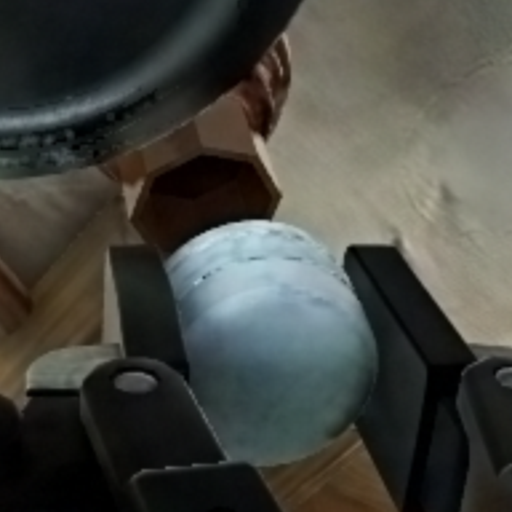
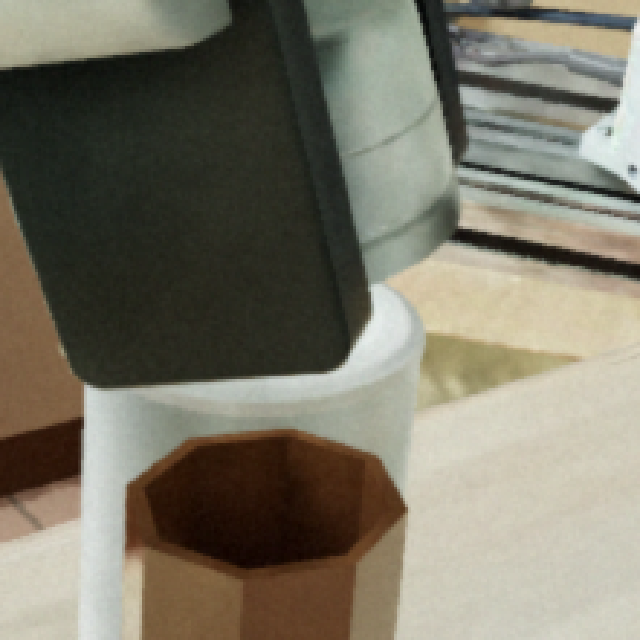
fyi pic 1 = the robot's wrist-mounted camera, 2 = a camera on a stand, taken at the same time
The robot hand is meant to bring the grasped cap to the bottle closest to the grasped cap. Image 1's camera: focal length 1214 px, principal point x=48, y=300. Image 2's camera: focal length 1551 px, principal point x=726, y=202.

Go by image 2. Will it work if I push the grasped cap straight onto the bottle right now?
No. Tilt the grasped cap's rear end 14° to the right, pivoting on its leading end. Move the grasped cap 1.9 mm nearer to the camera. Then push it straight on.
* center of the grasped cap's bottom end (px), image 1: x=246, y=311
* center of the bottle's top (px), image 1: x=205, y=208
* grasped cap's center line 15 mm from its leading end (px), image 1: x=267, y=366
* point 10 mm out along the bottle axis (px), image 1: x=216, y=249
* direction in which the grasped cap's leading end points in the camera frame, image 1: [-0.04, -0.48, 0.88]
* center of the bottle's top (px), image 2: x=268, y=497
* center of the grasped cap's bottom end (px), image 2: x=287, y=238
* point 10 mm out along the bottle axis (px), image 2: x=276, y=400
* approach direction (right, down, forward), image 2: [-0.17, 0.92, 0.36]
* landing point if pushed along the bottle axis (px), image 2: x=269, y=486
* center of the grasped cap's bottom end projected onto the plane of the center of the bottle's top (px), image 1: x=217, y=205
